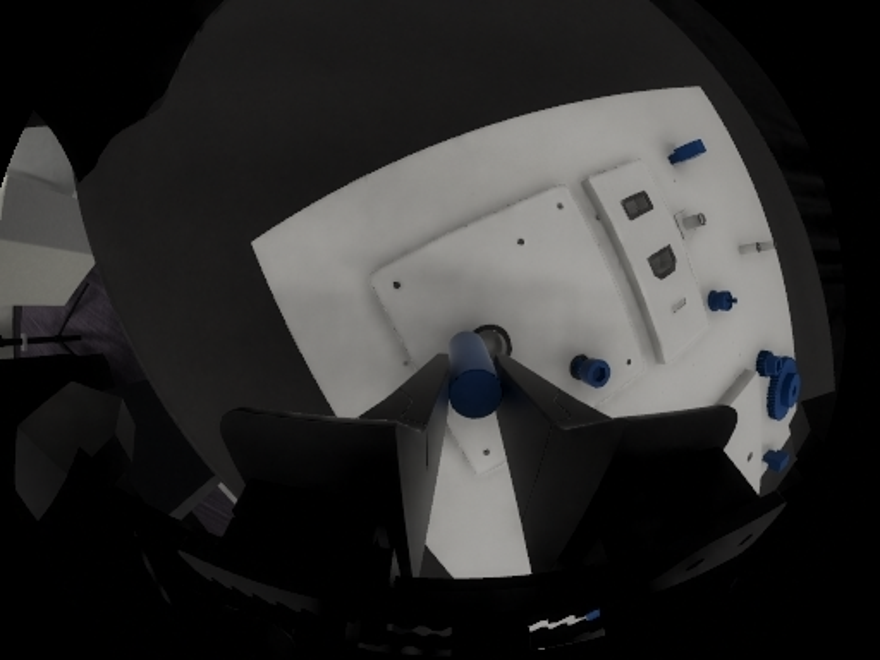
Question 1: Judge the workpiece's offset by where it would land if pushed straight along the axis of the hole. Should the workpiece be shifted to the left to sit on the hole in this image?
No
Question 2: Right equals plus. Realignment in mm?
11.0 mm
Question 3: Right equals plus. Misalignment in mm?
-11.0 mm
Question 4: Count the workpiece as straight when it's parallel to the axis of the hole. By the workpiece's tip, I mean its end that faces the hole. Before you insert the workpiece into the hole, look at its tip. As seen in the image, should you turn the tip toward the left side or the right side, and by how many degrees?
The left side, 6 degrees
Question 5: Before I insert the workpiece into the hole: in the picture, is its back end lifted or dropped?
Dropped
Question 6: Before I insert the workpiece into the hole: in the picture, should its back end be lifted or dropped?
Lifted
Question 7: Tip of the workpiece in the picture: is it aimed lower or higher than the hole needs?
higher
